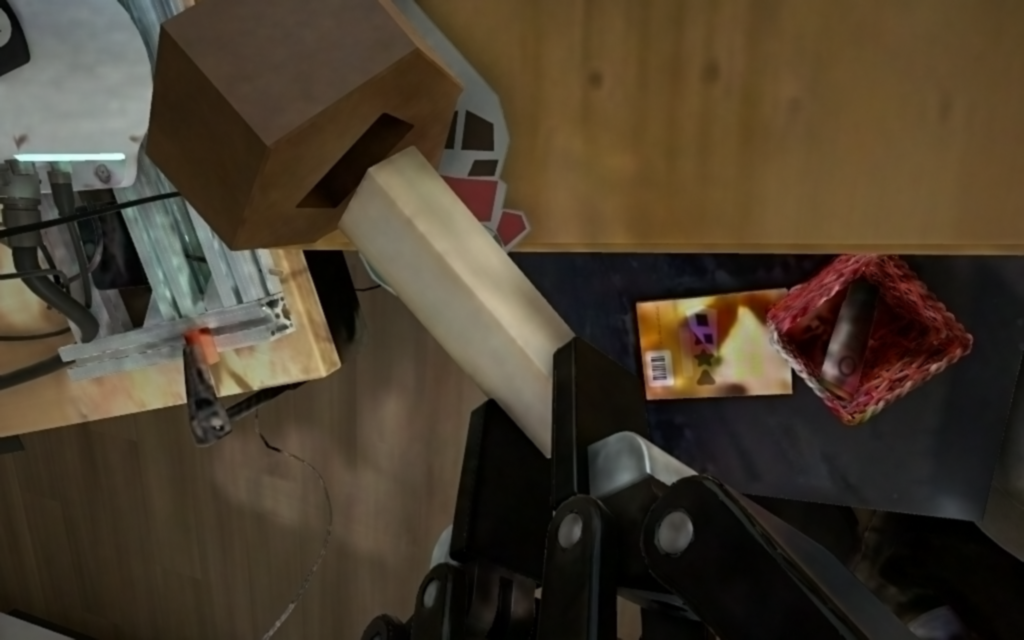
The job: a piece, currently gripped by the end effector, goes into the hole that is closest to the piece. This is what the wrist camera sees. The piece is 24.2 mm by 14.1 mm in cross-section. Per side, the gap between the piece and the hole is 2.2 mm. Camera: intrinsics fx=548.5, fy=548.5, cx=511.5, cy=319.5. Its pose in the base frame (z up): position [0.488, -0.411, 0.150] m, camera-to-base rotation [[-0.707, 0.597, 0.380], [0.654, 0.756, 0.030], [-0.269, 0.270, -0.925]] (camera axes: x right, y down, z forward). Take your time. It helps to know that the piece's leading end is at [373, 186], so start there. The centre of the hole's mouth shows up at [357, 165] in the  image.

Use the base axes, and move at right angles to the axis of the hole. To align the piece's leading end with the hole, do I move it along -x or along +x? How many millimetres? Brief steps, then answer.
Move right ≈ 0.5 mm, along [-0.91, 0.00, -0.41]
Move farther from the camera ≈ -0.5 mm, along [0.41, 0.00, -0.91]
x: 0.5 × -0.91 + -0.5 × 0.41 = -0.7 mm
=> -x, 0.7 mm
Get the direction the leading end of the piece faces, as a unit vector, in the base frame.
[-0.02, -1.00, 0.05]
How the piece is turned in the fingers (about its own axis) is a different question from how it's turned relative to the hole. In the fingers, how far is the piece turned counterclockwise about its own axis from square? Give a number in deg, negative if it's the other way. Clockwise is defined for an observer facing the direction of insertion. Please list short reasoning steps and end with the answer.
Across its leading end, its midline runs from [350, 199] to [394, 174]
Square in the fingers, that would run from [354, 193] to [390, 180]
So it's rolled about 18° counterclockwise
=> 18
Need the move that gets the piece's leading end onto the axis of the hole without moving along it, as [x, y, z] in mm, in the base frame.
[-0.7, 0.0, 0.3]
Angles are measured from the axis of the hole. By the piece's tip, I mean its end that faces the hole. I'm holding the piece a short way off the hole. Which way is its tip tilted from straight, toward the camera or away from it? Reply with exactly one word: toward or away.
toward
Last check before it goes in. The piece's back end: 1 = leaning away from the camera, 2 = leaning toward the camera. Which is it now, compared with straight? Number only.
1
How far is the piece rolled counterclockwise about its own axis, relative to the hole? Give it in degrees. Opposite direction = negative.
36
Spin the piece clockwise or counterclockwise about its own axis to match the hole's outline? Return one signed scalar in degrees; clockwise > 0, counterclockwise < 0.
36
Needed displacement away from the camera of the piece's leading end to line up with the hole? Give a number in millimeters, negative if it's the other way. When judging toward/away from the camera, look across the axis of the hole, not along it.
-0.5
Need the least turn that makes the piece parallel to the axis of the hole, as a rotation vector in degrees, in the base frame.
[3, 0, 1]
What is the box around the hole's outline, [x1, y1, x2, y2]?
[294, 111, 415, 208]
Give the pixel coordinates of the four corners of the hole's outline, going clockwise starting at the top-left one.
[383, 111], [415, 125], [335, 208], [294, 207]
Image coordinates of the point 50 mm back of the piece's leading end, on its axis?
[516, 352]
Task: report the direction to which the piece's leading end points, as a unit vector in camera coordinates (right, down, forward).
[-0.65, -0.76, -0.08]
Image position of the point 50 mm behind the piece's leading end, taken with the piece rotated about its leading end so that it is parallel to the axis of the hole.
[517, 353]
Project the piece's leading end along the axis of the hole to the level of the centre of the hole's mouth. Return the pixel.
[356, 167]
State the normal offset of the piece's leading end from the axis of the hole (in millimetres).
0.7 mm
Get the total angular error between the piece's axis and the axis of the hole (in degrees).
3 deg
